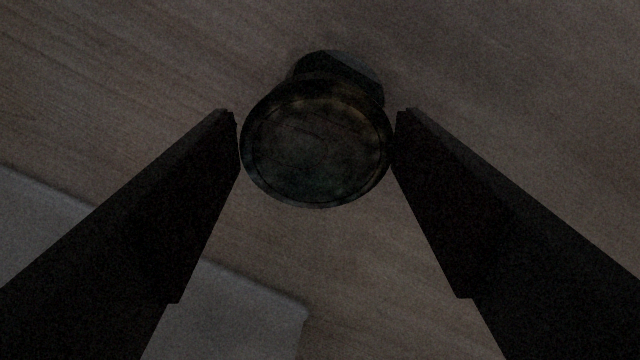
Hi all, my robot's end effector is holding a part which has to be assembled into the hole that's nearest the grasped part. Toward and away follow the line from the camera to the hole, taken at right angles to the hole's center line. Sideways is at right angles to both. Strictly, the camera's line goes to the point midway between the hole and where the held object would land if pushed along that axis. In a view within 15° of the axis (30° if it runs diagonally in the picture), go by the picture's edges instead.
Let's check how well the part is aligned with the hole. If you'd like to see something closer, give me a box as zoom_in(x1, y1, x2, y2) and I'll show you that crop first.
zoom_in(240, 0, 510, 270)
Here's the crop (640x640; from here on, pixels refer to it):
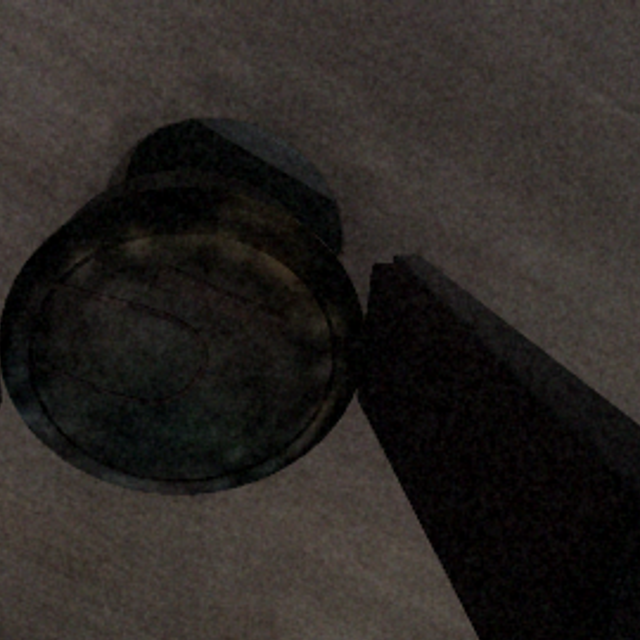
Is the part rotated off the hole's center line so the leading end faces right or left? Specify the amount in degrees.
13.9° left
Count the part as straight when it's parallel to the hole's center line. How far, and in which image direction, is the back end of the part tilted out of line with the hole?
13.9° to the right
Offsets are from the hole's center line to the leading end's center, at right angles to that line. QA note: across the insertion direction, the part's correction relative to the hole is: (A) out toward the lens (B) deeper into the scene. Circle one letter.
B
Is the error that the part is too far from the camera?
No
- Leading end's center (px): [183, 309]
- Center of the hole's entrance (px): [216, 248]
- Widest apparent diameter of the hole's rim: 251 px
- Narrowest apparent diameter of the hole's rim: 228 px
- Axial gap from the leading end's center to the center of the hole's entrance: 27.5 mm
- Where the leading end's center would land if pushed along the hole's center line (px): [219, 233]
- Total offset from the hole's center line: 2.8 mm
